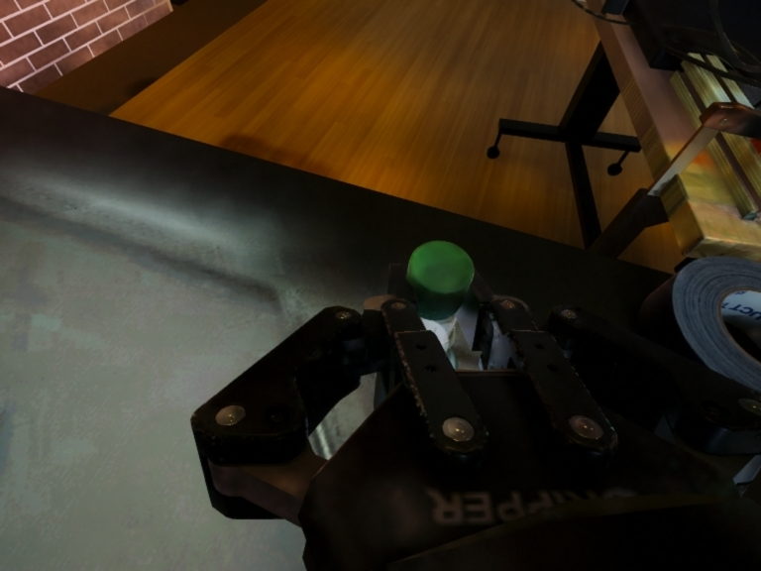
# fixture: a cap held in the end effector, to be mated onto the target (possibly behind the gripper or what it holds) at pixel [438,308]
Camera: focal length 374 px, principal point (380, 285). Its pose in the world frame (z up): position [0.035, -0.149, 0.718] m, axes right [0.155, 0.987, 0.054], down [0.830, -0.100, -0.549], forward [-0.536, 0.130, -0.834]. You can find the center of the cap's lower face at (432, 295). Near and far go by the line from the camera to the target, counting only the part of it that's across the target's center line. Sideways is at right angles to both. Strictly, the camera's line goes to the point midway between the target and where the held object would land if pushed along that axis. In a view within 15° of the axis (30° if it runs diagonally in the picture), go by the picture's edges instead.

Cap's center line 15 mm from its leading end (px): (438, 276)
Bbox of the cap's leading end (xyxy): [404, 271, 461, 321]
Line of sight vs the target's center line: 32°
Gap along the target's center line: 8.5 mm
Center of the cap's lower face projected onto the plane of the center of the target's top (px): (429, 305)
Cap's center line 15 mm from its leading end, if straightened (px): (439, 275)
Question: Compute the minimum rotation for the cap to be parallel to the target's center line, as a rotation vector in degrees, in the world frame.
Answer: [-1, -1, 0]
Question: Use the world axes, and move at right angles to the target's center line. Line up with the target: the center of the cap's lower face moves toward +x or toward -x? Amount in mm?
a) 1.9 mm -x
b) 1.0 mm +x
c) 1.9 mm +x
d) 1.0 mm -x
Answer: c
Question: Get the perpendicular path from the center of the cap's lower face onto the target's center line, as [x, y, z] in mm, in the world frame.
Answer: [1.9, 3.5, 0.0]
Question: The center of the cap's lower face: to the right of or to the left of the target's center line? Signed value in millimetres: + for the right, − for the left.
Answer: -4.0
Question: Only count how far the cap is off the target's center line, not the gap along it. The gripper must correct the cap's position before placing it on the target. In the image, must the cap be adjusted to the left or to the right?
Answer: To the right
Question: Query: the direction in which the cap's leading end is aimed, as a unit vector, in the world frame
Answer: [-0.02, 0.02, -1.00]
